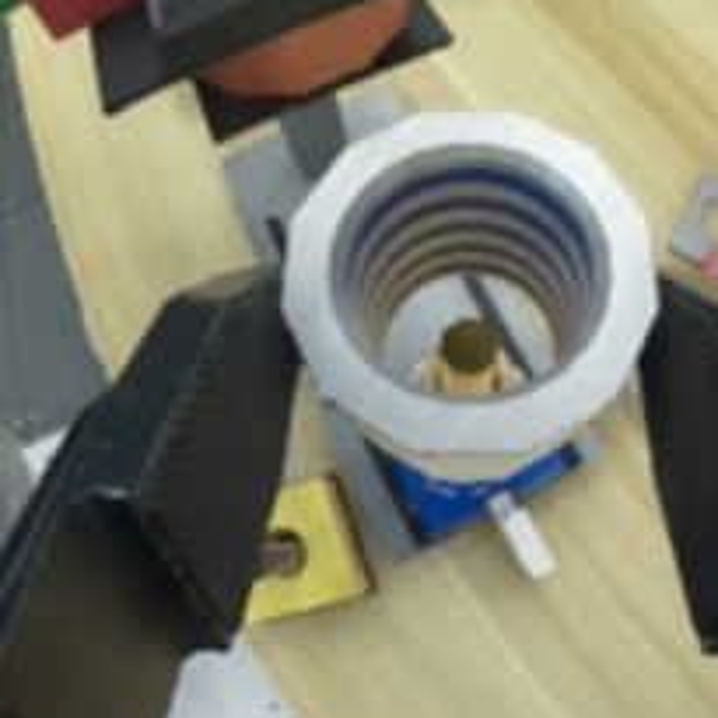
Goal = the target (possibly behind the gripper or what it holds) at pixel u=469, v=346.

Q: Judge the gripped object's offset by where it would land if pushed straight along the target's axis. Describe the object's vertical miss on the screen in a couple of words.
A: Too far down
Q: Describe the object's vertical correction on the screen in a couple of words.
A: Move it up
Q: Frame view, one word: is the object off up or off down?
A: down
